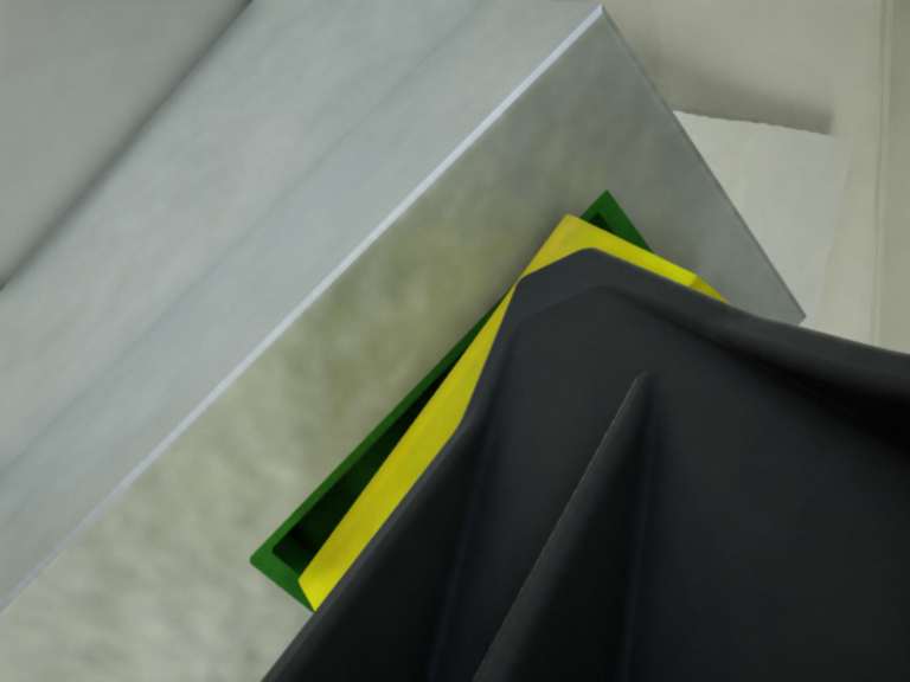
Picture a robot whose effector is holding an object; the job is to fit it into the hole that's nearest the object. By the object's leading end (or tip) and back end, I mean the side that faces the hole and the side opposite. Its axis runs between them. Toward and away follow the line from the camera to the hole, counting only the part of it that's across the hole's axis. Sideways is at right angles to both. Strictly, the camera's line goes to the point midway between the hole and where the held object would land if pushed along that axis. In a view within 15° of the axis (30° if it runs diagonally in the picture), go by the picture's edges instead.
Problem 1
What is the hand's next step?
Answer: Twist the object 9 degrees clockwise, as seen from its back end. Shift the object 2 mm further from the camera. Then push it straight in.
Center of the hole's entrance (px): (506, 450)
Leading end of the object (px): (504, 450)
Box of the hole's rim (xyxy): [267, 211, 712, 672]
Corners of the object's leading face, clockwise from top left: (564, 213), (696, 334), (451, 667), (292, 579)
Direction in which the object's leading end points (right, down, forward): [-0.41, -0.27, 0.87]
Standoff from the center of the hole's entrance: 3 mm
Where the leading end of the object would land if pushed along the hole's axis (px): (496, 443)
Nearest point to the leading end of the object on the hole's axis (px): (514, 457)
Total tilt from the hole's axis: 2 degrees
